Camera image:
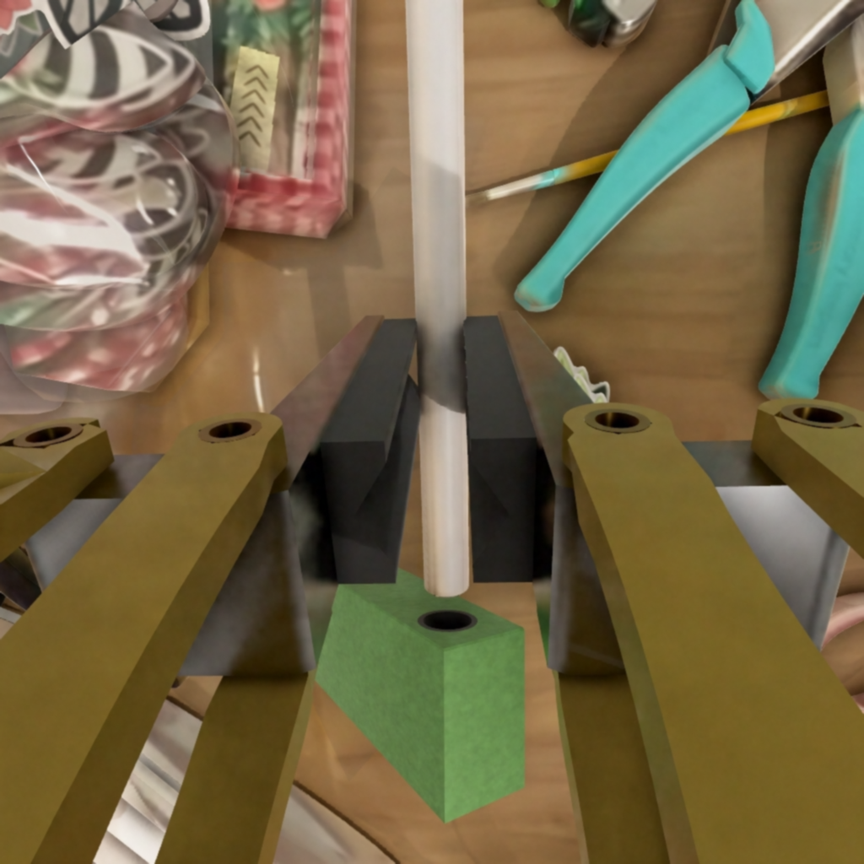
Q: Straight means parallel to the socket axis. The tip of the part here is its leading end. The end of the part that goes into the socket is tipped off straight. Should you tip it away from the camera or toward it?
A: toward
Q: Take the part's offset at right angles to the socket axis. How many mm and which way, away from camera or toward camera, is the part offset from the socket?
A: 3.9 mm away from the camera.
